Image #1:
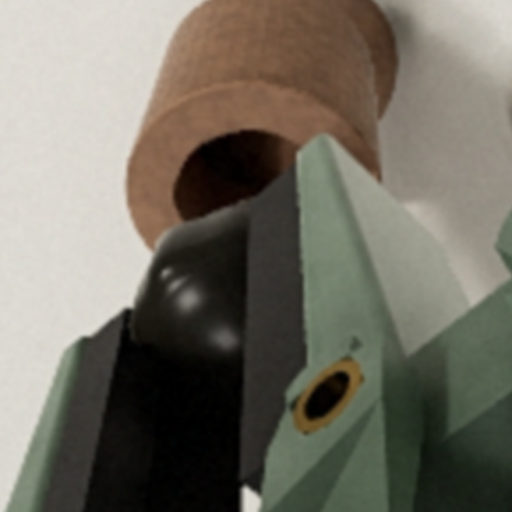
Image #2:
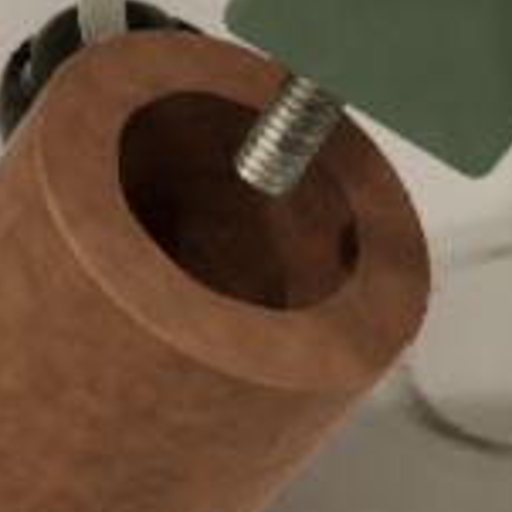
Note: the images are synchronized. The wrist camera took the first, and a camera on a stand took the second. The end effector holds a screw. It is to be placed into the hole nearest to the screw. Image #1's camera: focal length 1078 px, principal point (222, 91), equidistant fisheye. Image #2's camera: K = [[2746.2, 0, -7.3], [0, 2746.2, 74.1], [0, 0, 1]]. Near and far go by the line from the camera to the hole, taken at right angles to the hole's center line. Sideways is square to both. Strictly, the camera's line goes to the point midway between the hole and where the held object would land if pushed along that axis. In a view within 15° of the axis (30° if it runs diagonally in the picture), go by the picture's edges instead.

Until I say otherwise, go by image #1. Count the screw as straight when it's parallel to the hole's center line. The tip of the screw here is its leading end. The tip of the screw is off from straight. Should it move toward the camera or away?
toward

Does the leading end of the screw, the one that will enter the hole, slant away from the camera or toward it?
away

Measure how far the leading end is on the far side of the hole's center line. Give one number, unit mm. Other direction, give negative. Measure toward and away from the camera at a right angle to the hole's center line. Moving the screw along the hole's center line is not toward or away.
0.1

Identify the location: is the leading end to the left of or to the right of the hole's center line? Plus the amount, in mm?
0.3 mm right
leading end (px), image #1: (252, 215)
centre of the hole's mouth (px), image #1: (252, 199)
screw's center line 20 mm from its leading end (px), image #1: (246, 283)
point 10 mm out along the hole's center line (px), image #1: (247, 237)
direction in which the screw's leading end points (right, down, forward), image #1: [0.07, -0.34, 0.94]
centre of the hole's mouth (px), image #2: (239, 197)
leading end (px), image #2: (264, 170)
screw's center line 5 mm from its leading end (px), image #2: (291, 128)
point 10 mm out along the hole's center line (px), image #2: (295, 126)
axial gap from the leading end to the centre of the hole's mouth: 4.1 mm
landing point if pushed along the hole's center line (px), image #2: (242, 199)
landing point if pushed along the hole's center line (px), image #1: (254, 200)

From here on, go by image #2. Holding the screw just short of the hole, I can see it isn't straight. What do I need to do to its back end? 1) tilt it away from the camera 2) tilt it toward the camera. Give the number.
2

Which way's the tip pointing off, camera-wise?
Toward the camera.

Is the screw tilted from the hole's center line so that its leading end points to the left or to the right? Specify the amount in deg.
5 degrees right
